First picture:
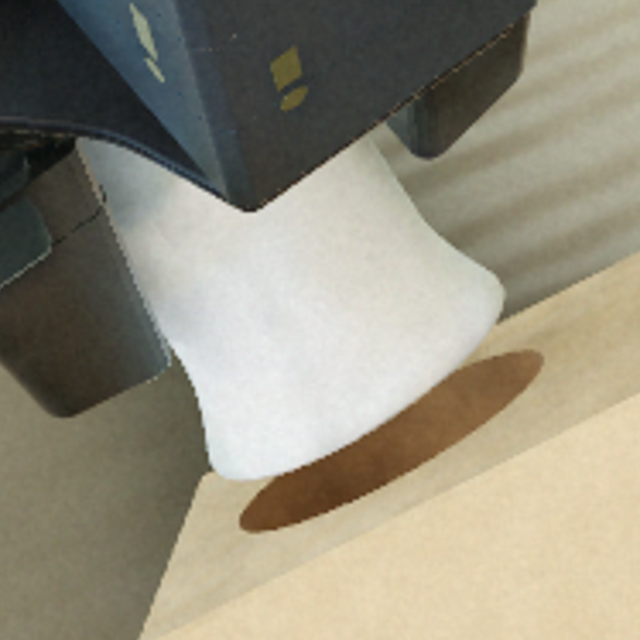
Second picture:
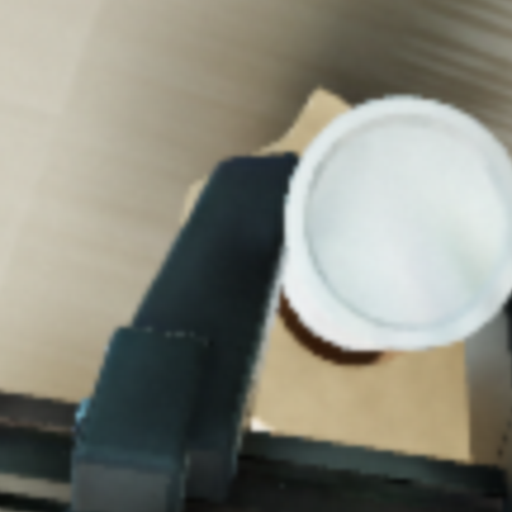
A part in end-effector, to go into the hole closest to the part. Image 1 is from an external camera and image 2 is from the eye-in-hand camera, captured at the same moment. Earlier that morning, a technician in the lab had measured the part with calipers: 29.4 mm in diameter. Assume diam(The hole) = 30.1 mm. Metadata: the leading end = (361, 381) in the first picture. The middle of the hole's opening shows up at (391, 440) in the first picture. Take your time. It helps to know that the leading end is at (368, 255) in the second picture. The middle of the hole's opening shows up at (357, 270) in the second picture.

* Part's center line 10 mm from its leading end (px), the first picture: (300, 287)
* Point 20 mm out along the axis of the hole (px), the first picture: (277, 240)
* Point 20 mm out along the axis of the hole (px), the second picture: (379, 252)
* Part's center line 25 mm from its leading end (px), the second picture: (384, 240)
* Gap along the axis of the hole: 5 mm
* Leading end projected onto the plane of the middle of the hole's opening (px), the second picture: (362, 259)
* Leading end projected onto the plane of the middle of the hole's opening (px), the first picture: (391, 434)
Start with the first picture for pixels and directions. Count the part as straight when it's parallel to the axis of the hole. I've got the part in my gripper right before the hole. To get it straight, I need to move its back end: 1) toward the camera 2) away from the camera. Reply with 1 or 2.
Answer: 2
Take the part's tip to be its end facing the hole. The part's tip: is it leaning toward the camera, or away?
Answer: away
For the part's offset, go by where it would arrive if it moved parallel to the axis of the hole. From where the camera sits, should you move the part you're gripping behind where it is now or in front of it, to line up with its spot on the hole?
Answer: In front
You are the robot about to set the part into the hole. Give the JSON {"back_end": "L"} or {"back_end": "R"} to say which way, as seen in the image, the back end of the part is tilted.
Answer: {"back_end": "L"}
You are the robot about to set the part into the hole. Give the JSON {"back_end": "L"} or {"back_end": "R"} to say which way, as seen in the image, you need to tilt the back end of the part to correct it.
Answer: {"back_end": "R"}
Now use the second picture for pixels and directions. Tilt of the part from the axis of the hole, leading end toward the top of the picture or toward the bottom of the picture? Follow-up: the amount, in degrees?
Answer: 4 degrees up
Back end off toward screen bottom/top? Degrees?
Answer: Toward screen bottom, 4°
